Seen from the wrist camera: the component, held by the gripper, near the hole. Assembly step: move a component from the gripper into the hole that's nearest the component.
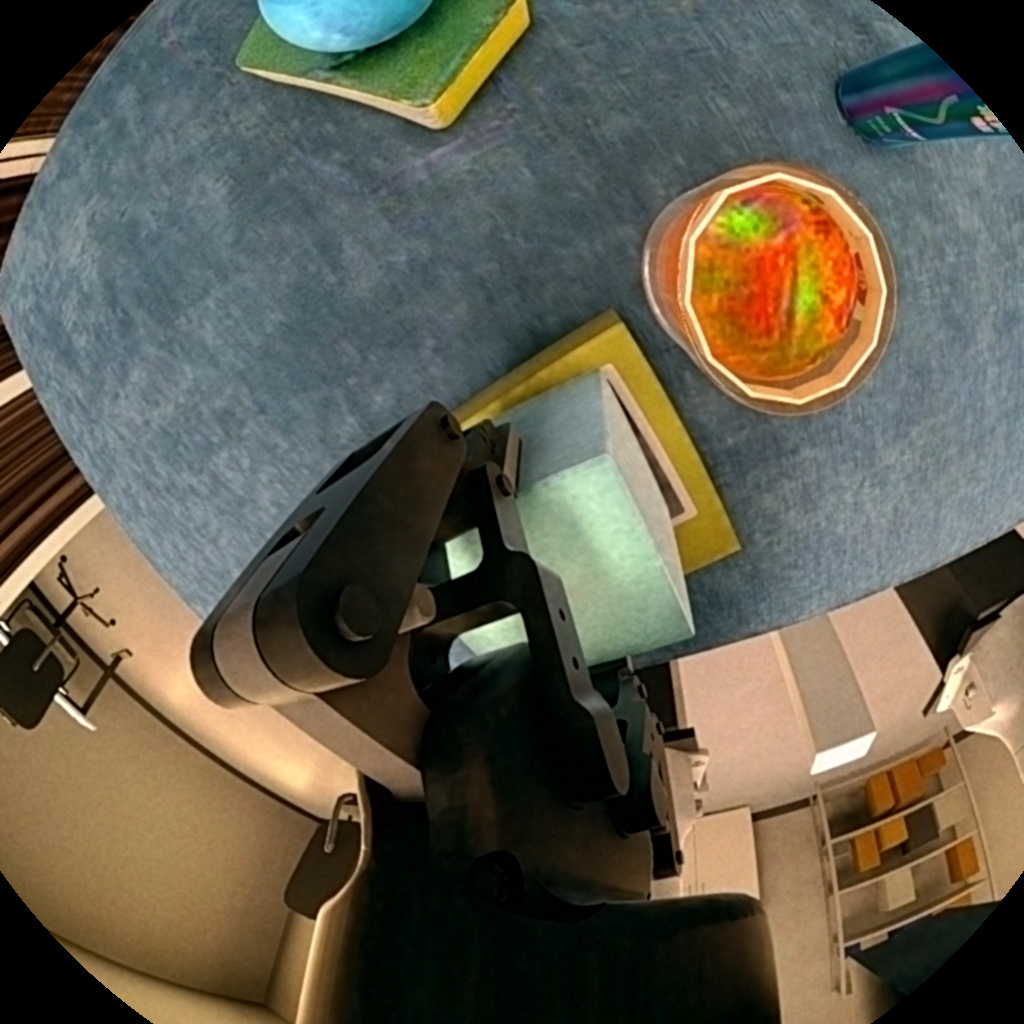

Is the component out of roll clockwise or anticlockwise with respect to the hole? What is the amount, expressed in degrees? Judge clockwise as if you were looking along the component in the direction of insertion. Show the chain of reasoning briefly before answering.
Across its leading end, its midline runs from (487, 507) to (637, 441)
Matched to the hole, that would run from (491, 512) to (634, 434)
So it's rolled about 5° clockwise
Final answer: clockwise, 5°
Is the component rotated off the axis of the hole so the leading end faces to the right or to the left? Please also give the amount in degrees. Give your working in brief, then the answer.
Leading end at (558, 475)
50 mm back along its center line: (551, 554)
If it were straight, that would be at (553, 554)
The difference has a component of 1.9 px to the left
At about 3.1 px/mm, that's 1.9 / 3.1 = 0.6 mm
Its rear end leans asin(0.6 / 50) = 1° that way, so its leading end points to the right
Final answer: right, 1°
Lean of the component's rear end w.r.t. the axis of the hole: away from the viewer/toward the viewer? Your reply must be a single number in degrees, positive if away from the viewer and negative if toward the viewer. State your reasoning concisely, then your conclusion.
Leading end at (558, 475)
50 mm back along its center line: (551, 554)
If it were straight, that would be at (553, 554)
The difference has a component of 0.8 px away from the viewer
At about 2.36 px/mm, that's 0.8 / 2.36 = 0.3 mm
Its rear end leans asin(0.3 / 50) = 0° that way
Final answer: 0
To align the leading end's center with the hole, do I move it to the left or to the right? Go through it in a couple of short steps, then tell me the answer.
Leading end at (558, 475), hole at (575, 489)
Gap along the axis ≈ 1.6 mm
Pushed straight in, it lands at (558, 474)
Its miss has a component of 16.8 px to the left
Scale that way ≈ 2.35 px/mm
Offset = 16.8 / 2.35 = 7.1 mm
Final answer: right
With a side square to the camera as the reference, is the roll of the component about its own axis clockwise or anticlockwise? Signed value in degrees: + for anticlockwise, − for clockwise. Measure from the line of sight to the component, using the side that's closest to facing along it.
32
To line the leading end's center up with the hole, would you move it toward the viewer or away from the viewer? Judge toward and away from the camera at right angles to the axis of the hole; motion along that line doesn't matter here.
away
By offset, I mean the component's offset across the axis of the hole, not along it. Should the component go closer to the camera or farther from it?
Farther
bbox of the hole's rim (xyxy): [456, 375, 686, 575]
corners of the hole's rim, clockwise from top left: (456, 467), (605, 375), (686, 511), (550, 575)
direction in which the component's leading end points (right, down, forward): [0.13, -0.58, 0.81]
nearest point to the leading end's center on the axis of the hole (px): (575, 491)
